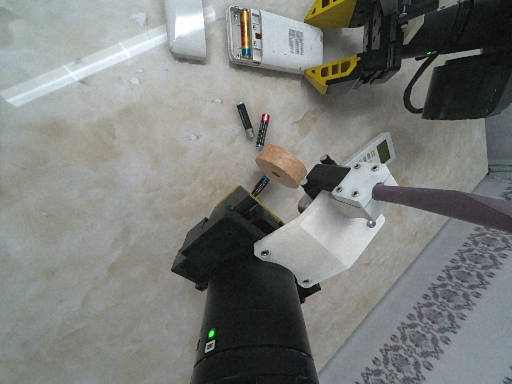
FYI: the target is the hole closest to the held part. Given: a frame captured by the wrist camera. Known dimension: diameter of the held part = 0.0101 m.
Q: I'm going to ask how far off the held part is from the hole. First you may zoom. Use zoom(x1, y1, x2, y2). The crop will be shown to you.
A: zoom(220, 130, 320, 230)
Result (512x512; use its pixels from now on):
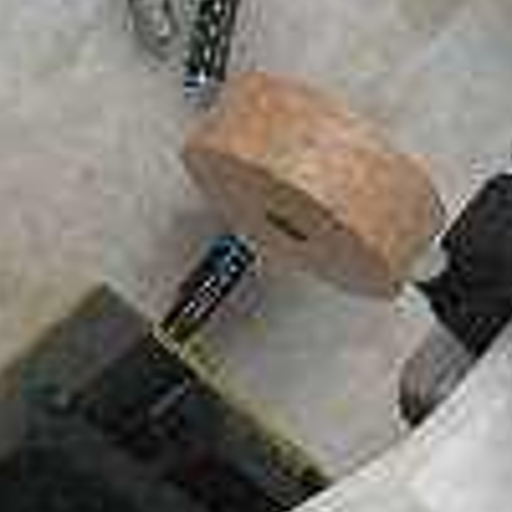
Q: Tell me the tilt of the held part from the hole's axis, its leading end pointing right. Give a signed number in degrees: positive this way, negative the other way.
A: 3
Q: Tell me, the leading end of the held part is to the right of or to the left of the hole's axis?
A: left
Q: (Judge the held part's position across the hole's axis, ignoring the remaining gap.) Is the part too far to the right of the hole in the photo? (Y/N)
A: N
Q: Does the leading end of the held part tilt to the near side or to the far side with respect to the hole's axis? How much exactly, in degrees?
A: far side, 1°
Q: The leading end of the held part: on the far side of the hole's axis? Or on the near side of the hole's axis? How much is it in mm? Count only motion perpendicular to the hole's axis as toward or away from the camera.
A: Hard to tell from this view: probably between 3.0 mm to the near side and 15.0 mm to the far side. I'd look again from closer, or from another side.
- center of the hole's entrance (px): [285, 226]
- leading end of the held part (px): [239, 244]
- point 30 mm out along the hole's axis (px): [205, 342]
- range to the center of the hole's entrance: 20.8 cm
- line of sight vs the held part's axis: 77°
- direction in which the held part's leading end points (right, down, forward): [0.61, -0.79, 0.13]
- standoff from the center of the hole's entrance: 7.1 mm
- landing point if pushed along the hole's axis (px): [257, 218]
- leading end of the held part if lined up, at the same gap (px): [267, 253]
